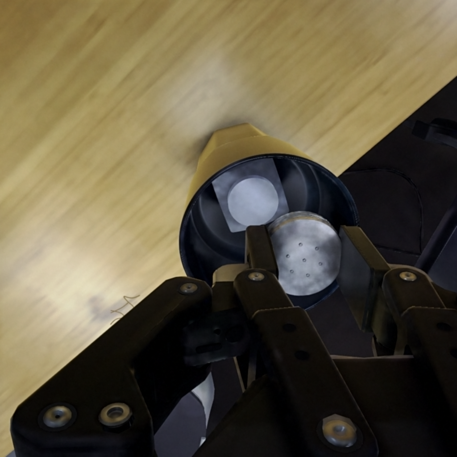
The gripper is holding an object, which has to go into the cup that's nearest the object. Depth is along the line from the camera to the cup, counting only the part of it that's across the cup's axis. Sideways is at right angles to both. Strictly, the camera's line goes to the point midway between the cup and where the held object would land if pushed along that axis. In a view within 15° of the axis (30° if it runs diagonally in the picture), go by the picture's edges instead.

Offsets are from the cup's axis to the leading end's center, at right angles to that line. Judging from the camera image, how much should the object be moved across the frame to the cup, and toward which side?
9.3 mm toward the left
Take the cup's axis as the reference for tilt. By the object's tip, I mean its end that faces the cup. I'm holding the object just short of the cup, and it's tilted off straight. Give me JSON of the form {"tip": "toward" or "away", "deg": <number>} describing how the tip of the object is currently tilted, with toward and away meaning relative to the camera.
{"tip": "away", "deg": 6}
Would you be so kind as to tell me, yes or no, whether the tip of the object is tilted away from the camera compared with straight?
Yes
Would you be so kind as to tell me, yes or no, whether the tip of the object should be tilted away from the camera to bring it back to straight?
No
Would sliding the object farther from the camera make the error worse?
No
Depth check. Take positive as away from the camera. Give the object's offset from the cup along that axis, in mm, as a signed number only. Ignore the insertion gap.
-2.6
